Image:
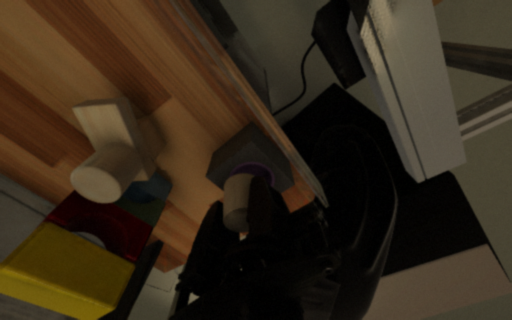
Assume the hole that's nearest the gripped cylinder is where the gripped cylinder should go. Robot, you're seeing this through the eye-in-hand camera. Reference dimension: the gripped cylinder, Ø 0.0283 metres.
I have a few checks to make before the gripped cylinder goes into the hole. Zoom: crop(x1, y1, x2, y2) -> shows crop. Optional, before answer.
crop(180, 120, 300, 240)
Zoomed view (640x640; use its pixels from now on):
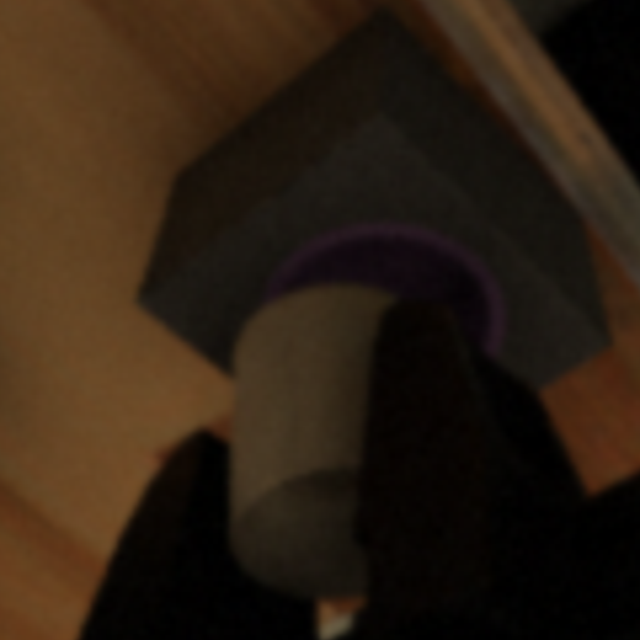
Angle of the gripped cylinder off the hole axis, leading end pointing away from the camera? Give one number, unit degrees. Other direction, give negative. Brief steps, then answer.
If it were straight, the gripped cylinder would be seen about 40° from end-on
It's seen about 47° from end-on
Its back end leans 47 - 40 = 7° farther from the camera, so its leading end points closer to the camera
Answer: -7
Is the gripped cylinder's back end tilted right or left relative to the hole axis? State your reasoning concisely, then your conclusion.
Leading end at (334, 354)
30 mm back along its center line: (348, 536)
If it were straight, that would be at (322, 517)
The difference has a component of 26.3 px right
At about 8.29 px/mm, that's 26.3 / 8.29 = 3.2 mm
Its back end leans asin(3.2 / 30) = 6° that way, so its leading end points left
Answer: Right
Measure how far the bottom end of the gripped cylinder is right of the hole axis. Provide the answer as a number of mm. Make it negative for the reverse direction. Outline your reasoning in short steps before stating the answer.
Leading end at (334, 354), hole at (383, 324)
Gap along the axis ≈ 10.8 mm
Pushed straight in, it lands at (338, 307)
Its miss has a component of 45.8 px left
Scale that way ≈ 6.65 px/mm
Offset = 45.8 / 6.65 = 6.9 mm
Answer: -6.9
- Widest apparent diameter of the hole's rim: 215 px
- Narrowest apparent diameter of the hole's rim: 168 px
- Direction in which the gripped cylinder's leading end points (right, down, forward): [-0.10, -0.64, 0.76]
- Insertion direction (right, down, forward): [0.00, -0.55, 0.84]
